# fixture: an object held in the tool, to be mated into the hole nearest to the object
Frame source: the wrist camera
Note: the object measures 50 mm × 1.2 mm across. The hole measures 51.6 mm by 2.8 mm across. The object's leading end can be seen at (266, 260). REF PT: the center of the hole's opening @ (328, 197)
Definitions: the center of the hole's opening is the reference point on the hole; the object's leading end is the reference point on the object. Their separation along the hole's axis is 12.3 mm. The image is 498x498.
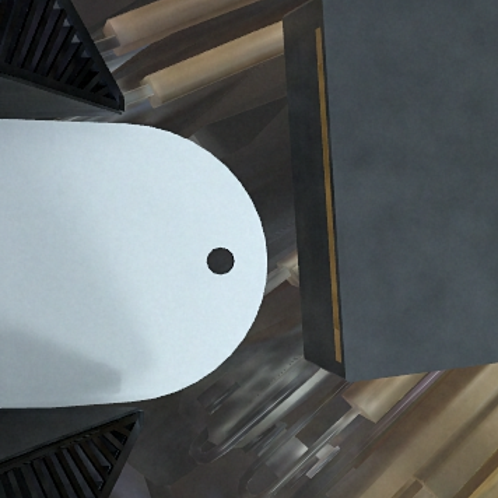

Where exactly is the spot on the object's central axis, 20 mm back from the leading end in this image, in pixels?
(157, 262)
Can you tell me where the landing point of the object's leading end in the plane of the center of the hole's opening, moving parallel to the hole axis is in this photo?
(329, 255)
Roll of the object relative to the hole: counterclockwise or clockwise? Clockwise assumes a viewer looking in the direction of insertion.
counterclockwise
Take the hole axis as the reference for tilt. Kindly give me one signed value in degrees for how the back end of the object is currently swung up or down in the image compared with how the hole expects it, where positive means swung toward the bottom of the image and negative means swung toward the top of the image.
-3°
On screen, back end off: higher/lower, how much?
Higher, 3°
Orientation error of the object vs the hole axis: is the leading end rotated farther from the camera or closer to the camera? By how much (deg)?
1 degree farther
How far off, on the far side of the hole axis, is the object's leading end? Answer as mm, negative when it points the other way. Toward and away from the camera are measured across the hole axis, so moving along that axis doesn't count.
2.3
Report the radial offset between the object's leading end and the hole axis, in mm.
11.6
